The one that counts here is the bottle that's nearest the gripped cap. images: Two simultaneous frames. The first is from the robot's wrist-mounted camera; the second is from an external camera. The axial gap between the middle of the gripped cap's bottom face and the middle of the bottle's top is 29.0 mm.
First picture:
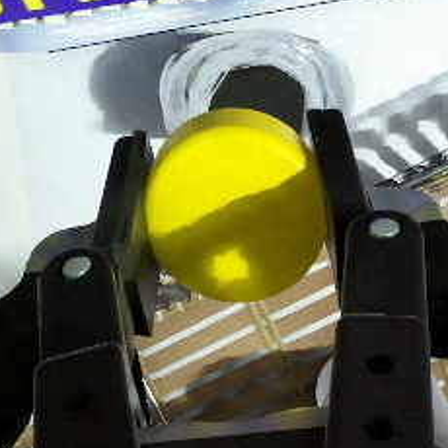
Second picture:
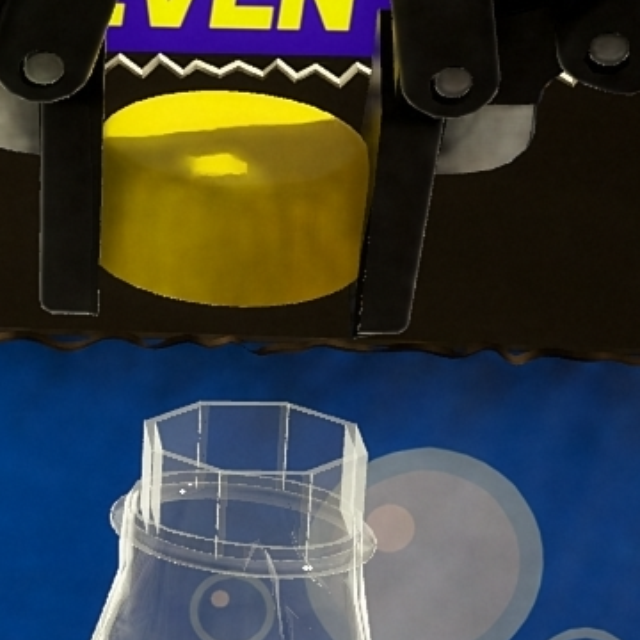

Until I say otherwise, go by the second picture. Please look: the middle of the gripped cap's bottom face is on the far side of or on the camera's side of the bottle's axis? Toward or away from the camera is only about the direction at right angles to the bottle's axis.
Camera's side

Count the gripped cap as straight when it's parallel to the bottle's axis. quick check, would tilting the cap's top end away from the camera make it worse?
no

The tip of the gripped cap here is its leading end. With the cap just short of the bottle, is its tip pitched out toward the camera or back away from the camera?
Back away from the camera

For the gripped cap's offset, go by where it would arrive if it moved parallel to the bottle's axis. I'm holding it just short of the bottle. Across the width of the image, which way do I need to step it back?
To the right.
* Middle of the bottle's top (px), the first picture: [258, 119]
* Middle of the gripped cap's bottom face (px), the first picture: [236, 192]
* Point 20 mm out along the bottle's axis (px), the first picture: [257, 127]
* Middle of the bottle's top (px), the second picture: [254, 436]
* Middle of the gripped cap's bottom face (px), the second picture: [226, 251]
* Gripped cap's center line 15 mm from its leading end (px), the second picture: [233, 142]
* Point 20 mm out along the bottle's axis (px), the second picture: [264, 292]
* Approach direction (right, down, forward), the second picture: [-0.04, 0.93, 0.36]
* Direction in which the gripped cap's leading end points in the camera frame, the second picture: [-0.03, 0.88, 0.48]
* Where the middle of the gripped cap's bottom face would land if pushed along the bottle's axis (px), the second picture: [213, 466]
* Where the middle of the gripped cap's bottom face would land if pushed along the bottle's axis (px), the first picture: [241, 170]

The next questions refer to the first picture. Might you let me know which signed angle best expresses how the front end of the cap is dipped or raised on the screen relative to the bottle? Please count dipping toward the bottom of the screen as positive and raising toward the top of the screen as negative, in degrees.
-7°

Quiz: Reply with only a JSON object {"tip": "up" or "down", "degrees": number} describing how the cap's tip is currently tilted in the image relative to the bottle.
{"tip": "up", "degrees": 7}
